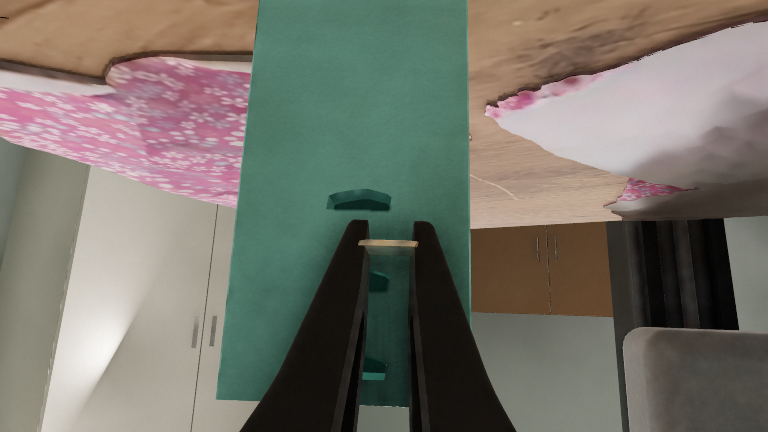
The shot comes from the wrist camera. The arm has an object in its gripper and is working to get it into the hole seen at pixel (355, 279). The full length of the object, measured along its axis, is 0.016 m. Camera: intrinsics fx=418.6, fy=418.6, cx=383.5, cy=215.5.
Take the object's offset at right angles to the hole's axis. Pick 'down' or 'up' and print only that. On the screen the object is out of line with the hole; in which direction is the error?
up
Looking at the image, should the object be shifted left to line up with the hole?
Yes
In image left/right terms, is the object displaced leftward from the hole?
No
